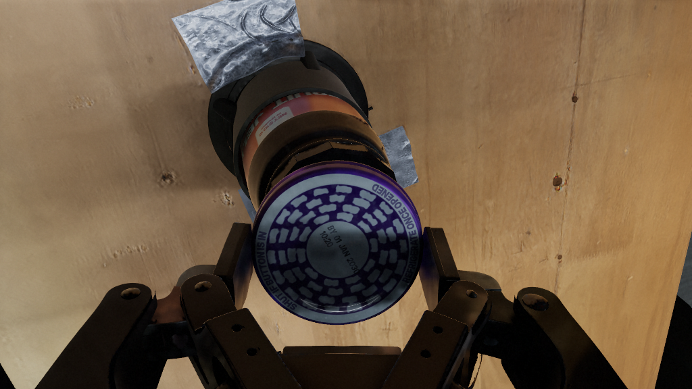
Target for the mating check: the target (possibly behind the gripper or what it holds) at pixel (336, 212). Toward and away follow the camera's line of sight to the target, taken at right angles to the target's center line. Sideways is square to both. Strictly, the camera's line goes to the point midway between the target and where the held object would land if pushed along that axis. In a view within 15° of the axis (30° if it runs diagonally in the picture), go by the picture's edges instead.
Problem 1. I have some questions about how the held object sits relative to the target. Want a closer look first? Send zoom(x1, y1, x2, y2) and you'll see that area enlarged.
zoom(170, 89, 470, 389)
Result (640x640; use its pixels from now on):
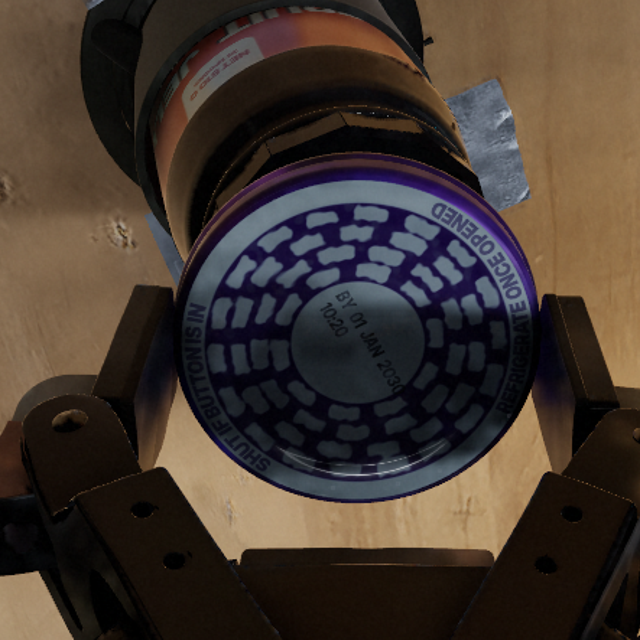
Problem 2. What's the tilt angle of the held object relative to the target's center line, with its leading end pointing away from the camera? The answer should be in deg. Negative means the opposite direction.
11.3
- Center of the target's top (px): (355, 263)
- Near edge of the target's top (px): (297, 140)
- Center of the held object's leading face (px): (357, 326)
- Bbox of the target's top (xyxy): [209, 126, 495, 384]
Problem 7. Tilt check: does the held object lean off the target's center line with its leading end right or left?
Right
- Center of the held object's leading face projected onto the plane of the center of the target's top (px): (330, 266)
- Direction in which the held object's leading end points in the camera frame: [-0.03, -0.33, 0.94]
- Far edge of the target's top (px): (406, 370)
